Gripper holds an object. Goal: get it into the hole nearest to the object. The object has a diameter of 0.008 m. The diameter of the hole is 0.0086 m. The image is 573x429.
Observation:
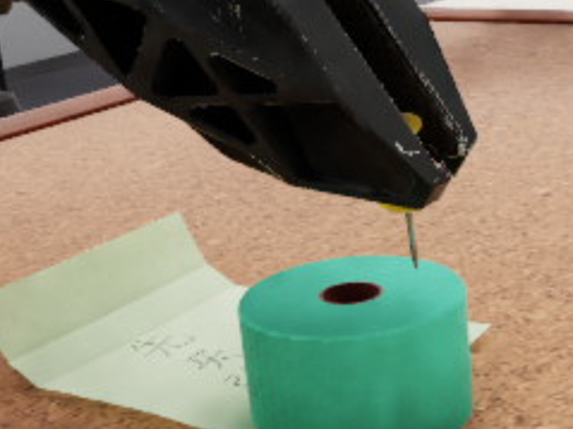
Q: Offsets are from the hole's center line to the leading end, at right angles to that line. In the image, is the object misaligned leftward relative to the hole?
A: No

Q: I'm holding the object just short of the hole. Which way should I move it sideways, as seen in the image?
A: Left.

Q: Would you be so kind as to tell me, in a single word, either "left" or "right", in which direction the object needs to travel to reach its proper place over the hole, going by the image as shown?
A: left

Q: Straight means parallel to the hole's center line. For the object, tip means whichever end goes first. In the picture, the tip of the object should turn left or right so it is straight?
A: left

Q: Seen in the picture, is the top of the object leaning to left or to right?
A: left

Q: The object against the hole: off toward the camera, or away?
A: toward the camera

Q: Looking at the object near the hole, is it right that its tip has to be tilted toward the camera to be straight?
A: Yes

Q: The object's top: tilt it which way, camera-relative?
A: Away from the camera.
